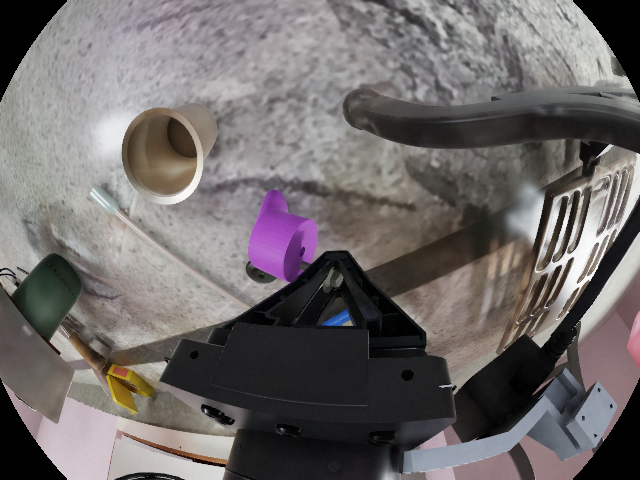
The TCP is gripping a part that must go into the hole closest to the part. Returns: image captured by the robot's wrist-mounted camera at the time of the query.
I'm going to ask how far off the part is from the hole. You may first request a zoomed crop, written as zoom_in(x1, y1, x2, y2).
zoom_in(260, 220, 360, 320)
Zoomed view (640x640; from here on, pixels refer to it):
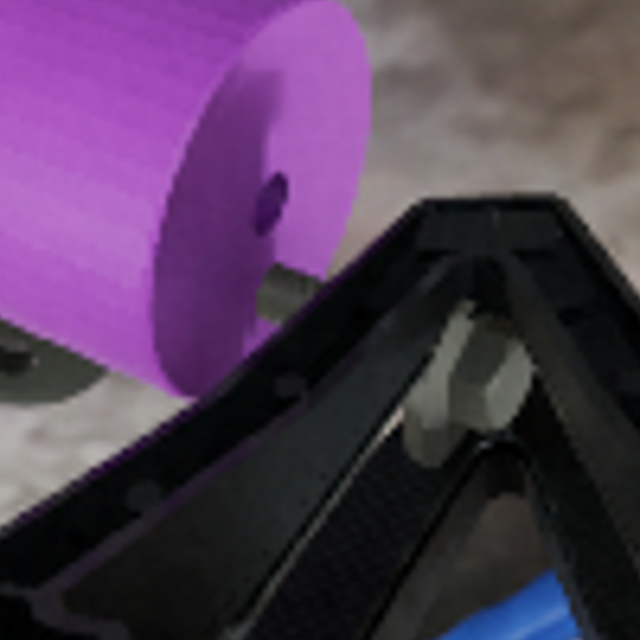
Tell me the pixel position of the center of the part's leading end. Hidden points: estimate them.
x=265, y=288
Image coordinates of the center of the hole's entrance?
x=270, y=204
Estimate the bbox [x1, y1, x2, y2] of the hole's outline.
[252, 171, 288, 236]
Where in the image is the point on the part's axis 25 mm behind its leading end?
x=495, y=376
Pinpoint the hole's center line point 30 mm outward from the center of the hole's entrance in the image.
x=555, y=307
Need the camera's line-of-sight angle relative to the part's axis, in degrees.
61 degrees
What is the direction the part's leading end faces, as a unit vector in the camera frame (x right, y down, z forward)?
[-0.85, -0.27, 0.45]
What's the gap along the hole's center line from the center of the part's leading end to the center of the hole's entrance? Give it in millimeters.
2.8 mm
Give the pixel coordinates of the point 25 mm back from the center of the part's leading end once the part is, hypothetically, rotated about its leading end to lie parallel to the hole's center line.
x=502, y=379
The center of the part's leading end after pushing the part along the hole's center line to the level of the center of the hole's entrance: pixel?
x=240, y=278
